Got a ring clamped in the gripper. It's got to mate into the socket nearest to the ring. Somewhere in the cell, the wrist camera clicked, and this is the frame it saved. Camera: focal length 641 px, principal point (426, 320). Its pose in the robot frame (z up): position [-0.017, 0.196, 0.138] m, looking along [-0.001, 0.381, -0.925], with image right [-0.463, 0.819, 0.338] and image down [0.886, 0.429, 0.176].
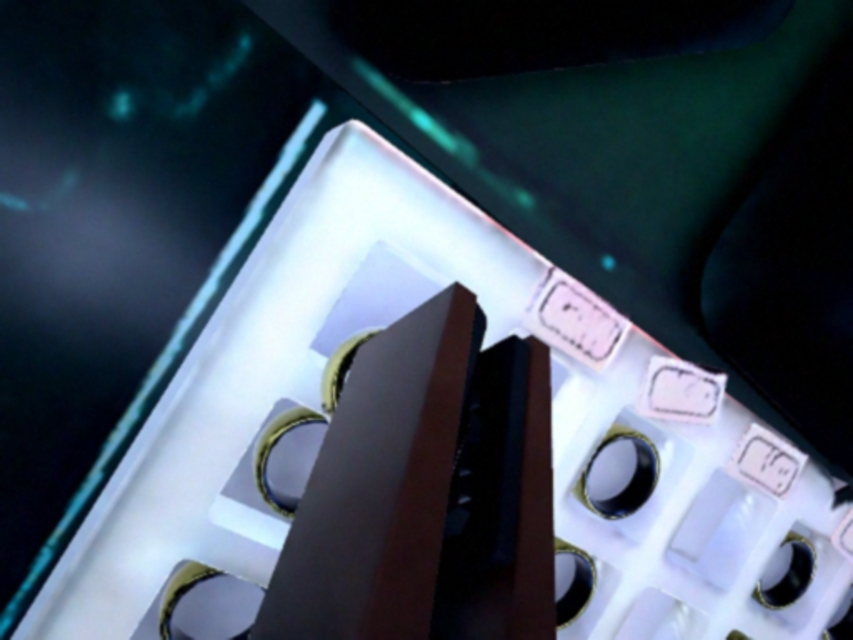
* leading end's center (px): (377, 386)
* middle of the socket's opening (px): (399, 330)
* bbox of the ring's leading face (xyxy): [319, 326, 430, 446]
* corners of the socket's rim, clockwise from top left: (379, 234), (486, 306), (417, 418), (304, 356)
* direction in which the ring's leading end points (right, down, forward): [-0.46, -0.06, 0.89]
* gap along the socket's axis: 3.9 mm
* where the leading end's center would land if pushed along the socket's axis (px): (372, 381)
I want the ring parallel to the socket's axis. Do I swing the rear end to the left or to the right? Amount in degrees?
left, 8°
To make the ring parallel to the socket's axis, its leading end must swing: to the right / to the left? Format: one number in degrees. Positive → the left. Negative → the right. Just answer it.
-8
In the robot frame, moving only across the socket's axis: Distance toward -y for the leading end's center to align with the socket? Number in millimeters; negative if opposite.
-0.1
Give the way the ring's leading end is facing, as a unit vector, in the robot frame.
[0.16, -0.07, -0.99]
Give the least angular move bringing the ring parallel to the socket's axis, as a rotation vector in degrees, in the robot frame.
[4, 9, 0]
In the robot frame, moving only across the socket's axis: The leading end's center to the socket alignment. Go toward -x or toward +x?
-x
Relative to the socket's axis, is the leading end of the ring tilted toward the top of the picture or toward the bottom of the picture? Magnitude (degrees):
down, 6°
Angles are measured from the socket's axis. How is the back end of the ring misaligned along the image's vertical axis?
Tilted up
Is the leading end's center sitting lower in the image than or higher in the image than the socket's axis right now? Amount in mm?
lower, 9.9 mm
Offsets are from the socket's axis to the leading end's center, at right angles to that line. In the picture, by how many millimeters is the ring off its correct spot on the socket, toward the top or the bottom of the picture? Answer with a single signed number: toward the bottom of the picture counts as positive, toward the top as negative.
+9.9 mm
